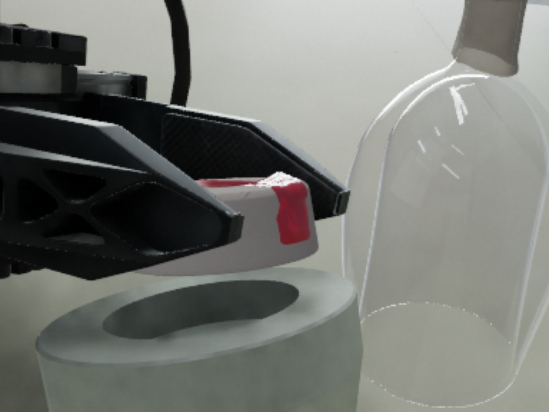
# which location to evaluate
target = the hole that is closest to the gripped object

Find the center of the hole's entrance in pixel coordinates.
(203, 306)
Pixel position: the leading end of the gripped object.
(223, 255)
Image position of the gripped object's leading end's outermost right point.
(317, 246)
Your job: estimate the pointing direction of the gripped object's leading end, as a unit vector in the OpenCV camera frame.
[0.04, 0.98, 0.18]
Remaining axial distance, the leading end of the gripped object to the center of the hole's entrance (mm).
10.8 mm
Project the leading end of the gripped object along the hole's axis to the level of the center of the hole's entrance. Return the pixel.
(230, 304)
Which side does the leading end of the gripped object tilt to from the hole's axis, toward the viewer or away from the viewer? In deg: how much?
Toward, 1.1°
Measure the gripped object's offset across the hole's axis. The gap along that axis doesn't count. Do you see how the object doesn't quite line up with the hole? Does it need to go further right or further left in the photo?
It needs to go further left.
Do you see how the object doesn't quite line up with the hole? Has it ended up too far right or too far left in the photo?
It's ended up too far right.
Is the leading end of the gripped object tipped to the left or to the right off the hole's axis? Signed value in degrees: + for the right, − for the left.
-3.4
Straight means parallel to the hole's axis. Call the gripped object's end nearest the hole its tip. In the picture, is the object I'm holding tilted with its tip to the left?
Yes
